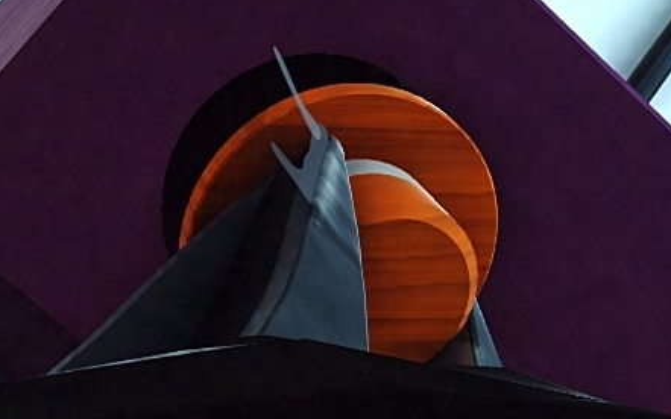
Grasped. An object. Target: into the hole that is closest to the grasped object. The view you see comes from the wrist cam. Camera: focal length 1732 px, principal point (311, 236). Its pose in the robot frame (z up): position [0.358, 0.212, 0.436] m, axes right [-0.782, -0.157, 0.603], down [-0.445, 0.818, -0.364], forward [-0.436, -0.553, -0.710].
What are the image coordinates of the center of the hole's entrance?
(314, 206)
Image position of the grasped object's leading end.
(337, 237)
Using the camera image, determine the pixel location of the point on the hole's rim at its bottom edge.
(314, 353)
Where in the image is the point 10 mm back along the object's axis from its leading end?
(368, 275)
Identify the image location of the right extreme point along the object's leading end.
(487, 222)
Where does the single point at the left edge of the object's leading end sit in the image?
(177, 254)
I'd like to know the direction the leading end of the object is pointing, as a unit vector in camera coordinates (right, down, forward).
[-0.31, -0.40, 0.86]
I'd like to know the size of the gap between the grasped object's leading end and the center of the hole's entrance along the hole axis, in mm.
19.1
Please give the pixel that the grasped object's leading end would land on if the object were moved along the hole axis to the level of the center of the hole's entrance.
(306, 204)
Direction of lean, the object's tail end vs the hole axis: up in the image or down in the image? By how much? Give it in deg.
12° down
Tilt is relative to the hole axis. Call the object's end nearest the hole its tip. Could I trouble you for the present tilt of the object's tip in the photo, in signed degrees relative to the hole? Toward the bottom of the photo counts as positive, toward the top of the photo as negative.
-12°
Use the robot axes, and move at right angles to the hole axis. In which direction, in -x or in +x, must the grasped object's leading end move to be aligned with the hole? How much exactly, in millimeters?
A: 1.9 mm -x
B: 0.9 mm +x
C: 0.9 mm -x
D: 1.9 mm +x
C
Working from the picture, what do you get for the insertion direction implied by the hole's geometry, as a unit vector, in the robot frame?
[-0.19, -0.68, -0.71]
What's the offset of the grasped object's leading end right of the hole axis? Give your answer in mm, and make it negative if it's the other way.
-0.9
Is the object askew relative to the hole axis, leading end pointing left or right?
Left
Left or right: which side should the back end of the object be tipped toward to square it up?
Left
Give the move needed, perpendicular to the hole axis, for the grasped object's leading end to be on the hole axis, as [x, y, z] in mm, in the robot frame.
[-0.9, -0.1, 0.3]
